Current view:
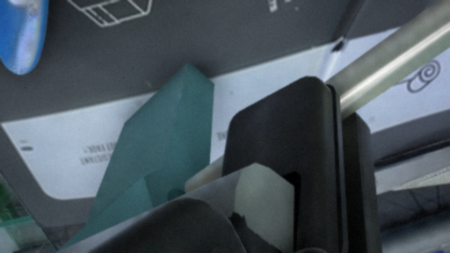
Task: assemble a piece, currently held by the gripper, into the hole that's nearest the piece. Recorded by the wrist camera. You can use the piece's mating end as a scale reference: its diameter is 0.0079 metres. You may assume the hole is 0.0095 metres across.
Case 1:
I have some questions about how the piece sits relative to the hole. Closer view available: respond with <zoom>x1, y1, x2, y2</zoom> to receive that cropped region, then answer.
<zoom>130, 150, 230, 250</zoom>
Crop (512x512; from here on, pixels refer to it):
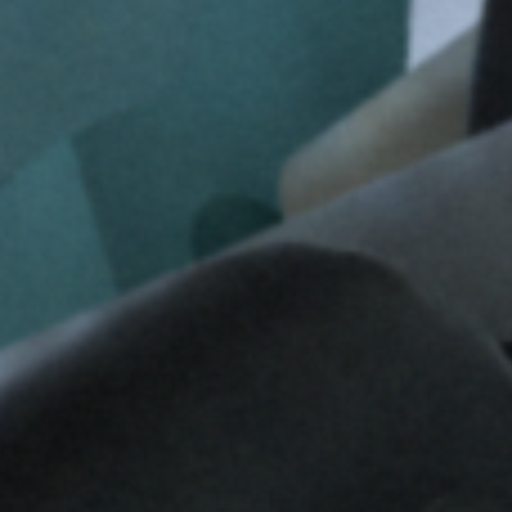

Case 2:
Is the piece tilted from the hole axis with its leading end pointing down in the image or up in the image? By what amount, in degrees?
Up, 3°

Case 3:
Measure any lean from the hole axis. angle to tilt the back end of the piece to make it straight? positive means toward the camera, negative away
+4°

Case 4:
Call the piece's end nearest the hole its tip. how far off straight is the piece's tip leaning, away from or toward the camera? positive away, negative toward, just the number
-4°

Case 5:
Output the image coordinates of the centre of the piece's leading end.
(330, 243)

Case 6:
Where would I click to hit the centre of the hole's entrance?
(276, 289)

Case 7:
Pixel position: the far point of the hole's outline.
(322, 252)

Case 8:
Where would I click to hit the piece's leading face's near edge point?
(296, 271)

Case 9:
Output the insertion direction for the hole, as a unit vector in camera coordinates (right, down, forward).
[-0.70, 0.60, 0.39]

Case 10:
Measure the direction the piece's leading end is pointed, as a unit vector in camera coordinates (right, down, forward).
[-0.76, 0.56, 0.33]

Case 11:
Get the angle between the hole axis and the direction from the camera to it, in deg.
58°

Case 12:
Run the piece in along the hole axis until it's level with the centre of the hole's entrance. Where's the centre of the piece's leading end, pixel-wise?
(279, 284)
